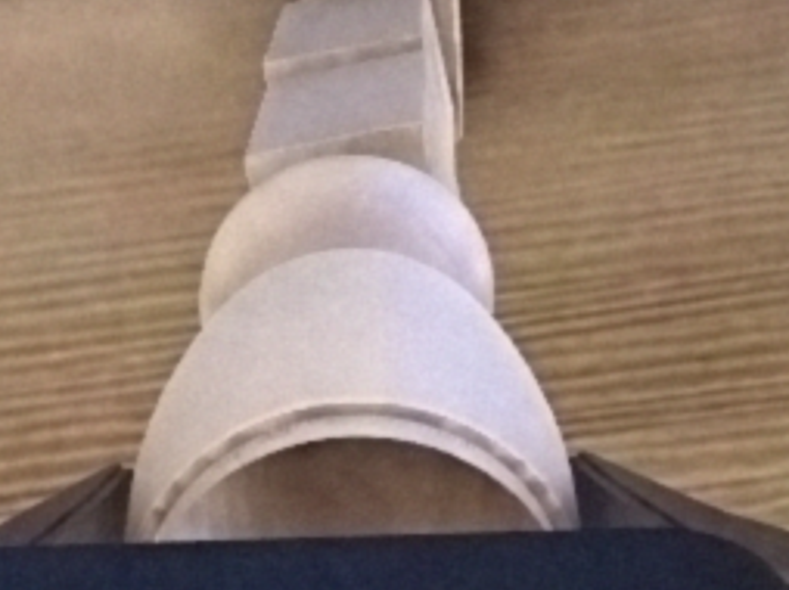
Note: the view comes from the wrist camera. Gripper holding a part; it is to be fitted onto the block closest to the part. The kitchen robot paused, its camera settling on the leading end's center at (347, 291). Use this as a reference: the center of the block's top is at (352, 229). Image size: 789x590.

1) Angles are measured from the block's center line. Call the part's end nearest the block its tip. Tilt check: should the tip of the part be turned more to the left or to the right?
right
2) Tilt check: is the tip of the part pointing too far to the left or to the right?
left
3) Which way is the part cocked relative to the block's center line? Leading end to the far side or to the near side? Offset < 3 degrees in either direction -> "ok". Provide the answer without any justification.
ok
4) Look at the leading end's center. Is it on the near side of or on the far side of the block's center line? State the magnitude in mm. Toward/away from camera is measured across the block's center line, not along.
Near side, 2.7 mm
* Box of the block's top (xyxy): [239, 123, 464, 332]
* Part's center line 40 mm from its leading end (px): (352, 495)
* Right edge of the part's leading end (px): (492, 304)
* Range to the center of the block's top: 22.3 cm
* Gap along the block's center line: 20.7 mm
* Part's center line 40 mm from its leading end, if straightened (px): (322, 501)
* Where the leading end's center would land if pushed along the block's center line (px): (356, 214)
